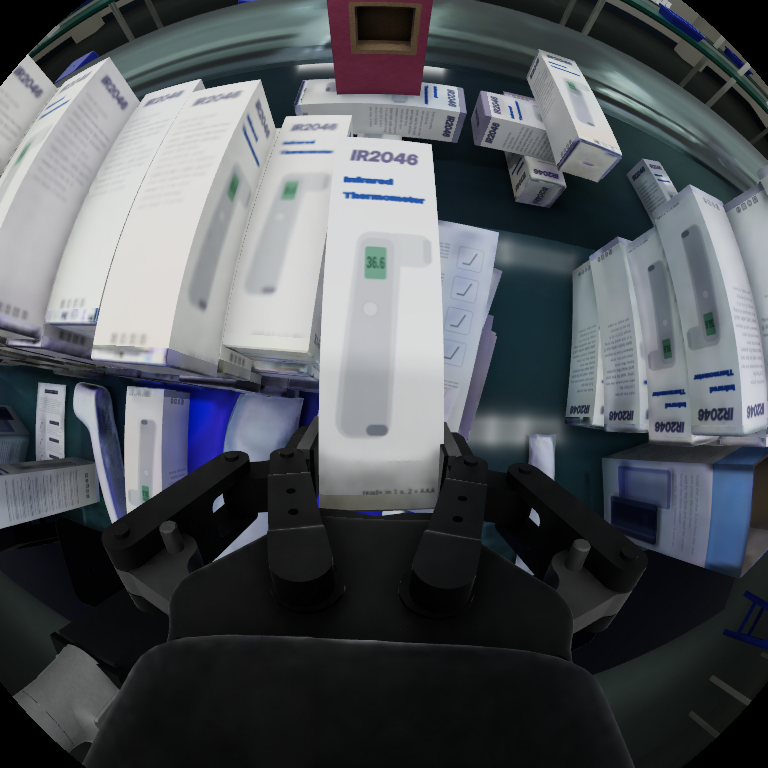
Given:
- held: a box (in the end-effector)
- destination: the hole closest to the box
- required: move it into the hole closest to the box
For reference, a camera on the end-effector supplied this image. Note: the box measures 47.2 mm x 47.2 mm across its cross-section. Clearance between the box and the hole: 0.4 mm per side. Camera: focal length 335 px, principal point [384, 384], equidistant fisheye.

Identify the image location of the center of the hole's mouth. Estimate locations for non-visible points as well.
[384, 28]
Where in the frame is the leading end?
[379, 166]
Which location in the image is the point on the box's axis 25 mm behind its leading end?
[379, 201]
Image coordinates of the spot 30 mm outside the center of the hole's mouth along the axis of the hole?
[383, 42]
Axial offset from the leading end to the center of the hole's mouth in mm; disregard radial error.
172.9 mm
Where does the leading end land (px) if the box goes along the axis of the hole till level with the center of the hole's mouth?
[384, 38]
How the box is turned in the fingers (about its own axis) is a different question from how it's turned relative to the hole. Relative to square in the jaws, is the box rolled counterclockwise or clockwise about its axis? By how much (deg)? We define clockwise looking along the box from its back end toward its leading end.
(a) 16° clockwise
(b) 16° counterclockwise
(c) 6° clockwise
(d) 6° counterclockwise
c
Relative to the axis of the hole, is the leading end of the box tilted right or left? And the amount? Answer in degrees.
1° left
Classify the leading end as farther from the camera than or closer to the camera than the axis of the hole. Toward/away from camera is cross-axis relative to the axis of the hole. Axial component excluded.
farther
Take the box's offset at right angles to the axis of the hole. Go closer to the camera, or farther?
Closer.
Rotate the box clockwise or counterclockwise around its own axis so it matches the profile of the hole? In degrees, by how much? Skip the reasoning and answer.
6° counterclockwise
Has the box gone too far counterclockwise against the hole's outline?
No
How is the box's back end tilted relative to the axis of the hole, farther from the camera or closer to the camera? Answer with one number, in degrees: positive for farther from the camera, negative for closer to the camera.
1
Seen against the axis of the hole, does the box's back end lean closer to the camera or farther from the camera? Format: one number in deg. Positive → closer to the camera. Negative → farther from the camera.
-1
